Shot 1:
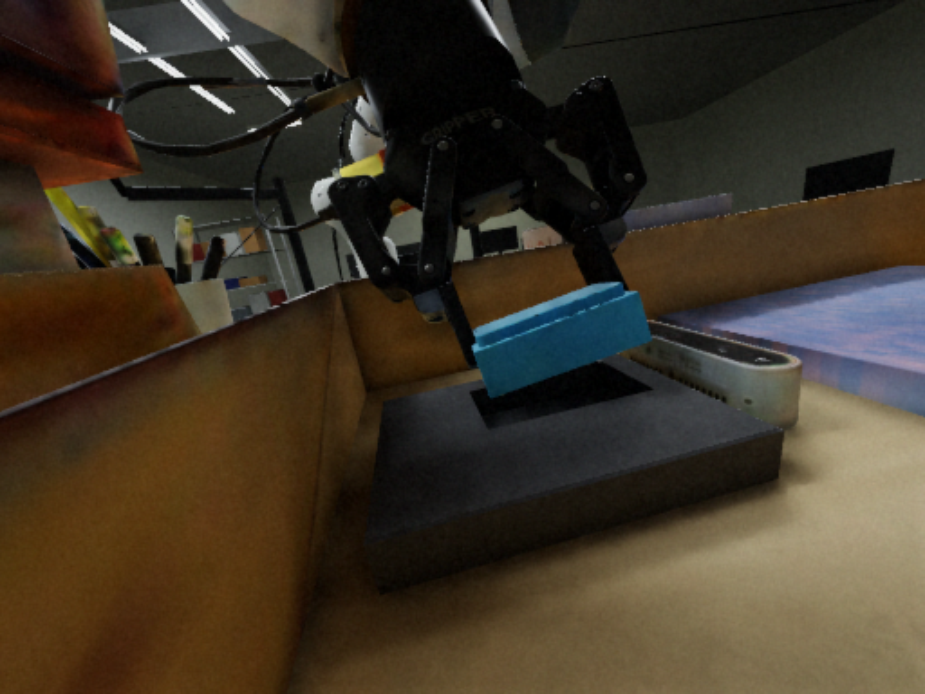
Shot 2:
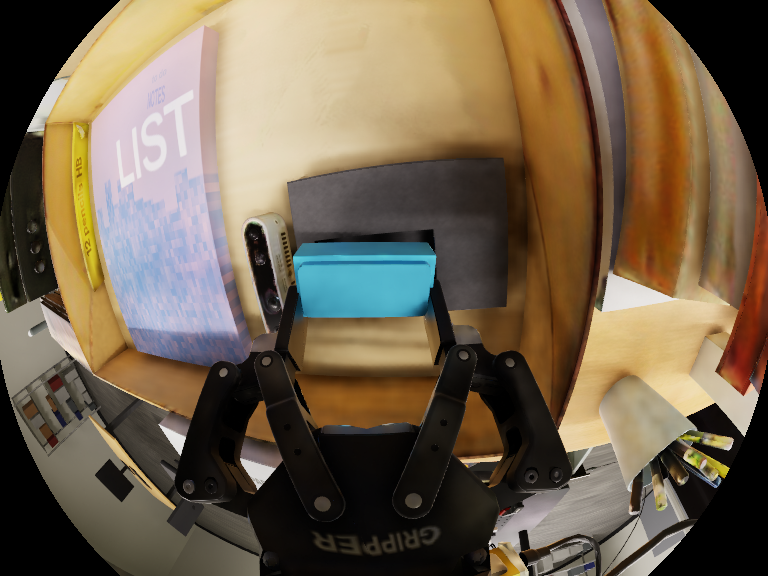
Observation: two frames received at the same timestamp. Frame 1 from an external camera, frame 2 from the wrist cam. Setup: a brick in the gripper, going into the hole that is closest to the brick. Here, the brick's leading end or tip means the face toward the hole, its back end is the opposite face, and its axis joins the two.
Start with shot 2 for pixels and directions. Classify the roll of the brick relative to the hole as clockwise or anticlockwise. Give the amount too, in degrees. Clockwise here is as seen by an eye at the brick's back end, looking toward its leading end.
8° clockwise
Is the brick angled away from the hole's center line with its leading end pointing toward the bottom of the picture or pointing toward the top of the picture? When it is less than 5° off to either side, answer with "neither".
Up
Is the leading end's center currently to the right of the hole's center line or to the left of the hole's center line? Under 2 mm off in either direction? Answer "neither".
Left
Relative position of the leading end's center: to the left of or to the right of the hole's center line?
Left
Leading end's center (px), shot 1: [558, 361]
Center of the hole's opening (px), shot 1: [553, 390]
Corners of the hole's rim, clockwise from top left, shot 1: [469, 391], [601, 361], [654, 389], [487, 429]
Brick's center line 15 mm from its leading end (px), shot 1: [547, 328]
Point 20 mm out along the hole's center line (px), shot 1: [549, 347]
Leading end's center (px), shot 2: [365, 271]
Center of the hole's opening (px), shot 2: [375, 266]
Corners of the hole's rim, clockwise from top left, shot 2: [314, 240], [433, 229], [437, 292], [324, 299]
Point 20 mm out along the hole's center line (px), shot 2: [368, 276]
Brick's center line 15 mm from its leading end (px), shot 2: [364, 283]
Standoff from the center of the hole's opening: 13 mm
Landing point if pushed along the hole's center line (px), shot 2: [370, 264]
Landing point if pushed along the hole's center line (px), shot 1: [560, 390]
